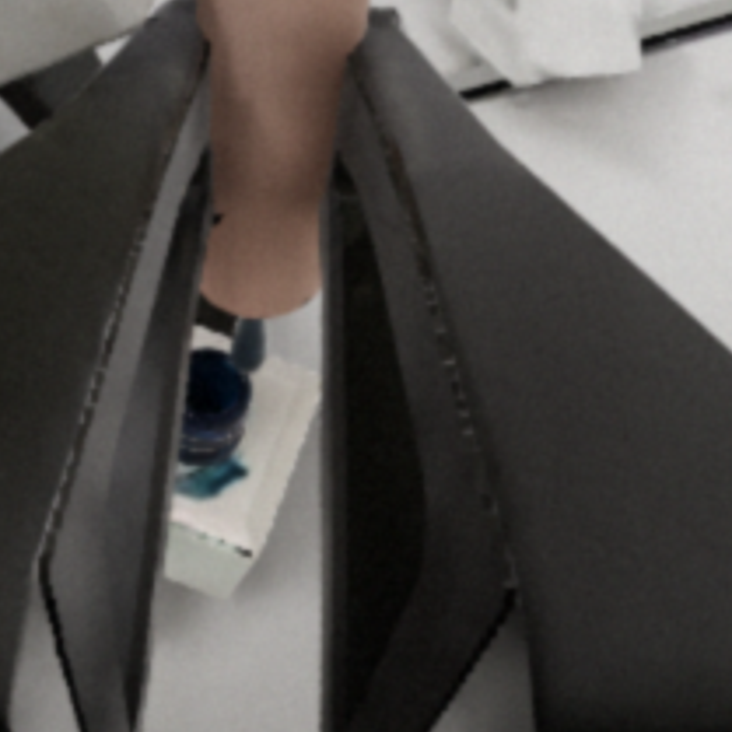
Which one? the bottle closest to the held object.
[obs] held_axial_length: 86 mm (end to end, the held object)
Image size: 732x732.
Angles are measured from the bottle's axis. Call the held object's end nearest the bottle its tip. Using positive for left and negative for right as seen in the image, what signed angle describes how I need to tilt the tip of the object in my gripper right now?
8°
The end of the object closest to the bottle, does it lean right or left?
It leans right.
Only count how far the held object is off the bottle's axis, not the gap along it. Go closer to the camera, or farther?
Closer.
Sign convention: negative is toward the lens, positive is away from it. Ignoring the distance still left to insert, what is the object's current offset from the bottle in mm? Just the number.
4.1
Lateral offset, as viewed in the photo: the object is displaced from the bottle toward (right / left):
Right
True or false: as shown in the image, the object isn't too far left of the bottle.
True
